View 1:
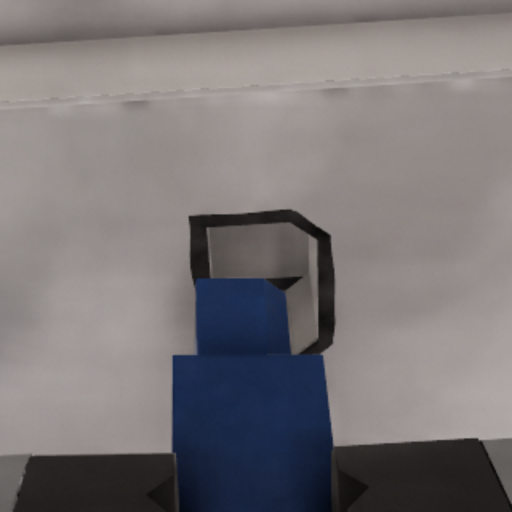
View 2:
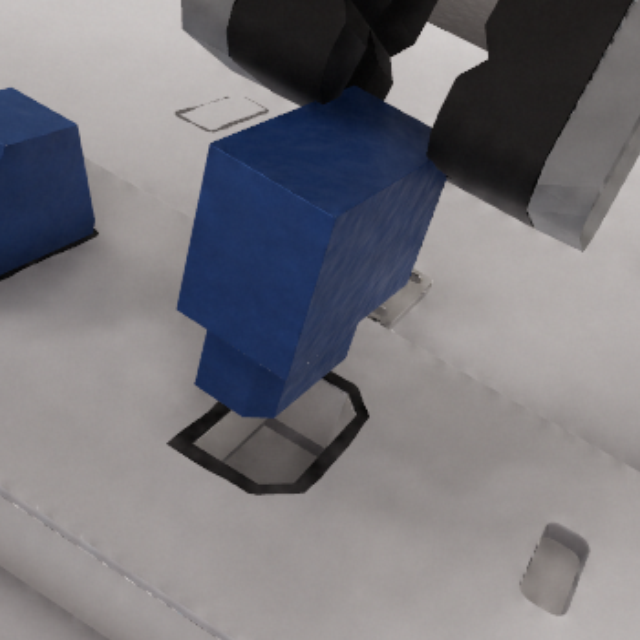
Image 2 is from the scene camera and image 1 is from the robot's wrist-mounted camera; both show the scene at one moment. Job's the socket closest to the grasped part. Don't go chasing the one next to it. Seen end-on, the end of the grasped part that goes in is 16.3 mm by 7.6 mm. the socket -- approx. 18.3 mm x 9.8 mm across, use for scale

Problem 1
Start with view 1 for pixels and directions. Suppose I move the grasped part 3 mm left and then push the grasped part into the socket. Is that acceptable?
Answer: Not yet. That move goes the wrong way. Swing the grasped part's rear end 4 degrees towards the camera, pivoting on its leading end. Turn it 4 degrees counterclockwise, as seen from its rear end. Shift the grasped part 3 mm right. Then guide it straight in.

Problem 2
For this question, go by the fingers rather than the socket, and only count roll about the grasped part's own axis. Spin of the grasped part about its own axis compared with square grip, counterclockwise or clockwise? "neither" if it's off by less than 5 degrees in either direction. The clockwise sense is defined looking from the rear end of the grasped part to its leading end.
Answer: neither
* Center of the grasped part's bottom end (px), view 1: (238, 337)
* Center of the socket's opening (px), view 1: (265, 295)
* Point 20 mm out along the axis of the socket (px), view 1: (284, 503)
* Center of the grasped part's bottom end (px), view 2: (280, 366)
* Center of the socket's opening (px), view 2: (286, 420)
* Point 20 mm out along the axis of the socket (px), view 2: (349, 252)
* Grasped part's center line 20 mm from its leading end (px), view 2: (331, 191)
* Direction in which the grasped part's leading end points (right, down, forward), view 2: [-0.30, 0.77, 0.56]
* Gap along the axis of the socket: 5 mm
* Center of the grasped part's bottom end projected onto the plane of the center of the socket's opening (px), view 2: (266, 403)
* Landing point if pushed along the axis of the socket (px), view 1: (235, 292)

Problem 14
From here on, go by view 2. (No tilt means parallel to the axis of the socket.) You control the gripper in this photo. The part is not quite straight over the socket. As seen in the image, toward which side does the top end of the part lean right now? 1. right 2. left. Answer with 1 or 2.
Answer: 2

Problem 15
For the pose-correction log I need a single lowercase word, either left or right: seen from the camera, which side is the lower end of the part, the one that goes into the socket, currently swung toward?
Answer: right

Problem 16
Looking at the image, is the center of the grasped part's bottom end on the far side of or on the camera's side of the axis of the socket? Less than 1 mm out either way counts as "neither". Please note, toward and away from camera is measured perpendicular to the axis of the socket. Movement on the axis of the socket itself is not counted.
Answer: Far side

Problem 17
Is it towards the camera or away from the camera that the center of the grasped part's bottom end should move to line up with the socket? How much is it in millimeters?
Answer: Towards, 1 mm
